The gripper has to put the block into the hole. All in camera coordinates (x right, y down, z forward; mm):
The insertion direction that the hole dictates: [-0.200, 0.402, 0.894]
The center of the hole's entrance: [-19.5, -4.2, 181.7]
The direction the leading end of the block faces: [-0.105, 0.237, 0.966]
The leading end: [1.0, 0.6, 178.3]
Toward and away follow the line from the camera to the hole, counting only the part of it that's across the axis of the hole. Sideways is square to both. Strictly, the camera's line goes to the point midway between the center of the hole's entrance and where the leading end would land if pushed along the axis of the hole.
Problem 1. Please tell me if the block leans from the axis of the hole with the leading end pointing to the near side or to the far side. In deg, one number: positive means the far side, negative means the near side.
11.5

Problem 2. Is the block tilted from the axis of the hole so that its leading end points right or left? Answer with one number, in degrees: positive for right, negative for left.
2.0

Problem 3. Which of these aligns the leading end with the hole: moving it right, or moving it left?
Left
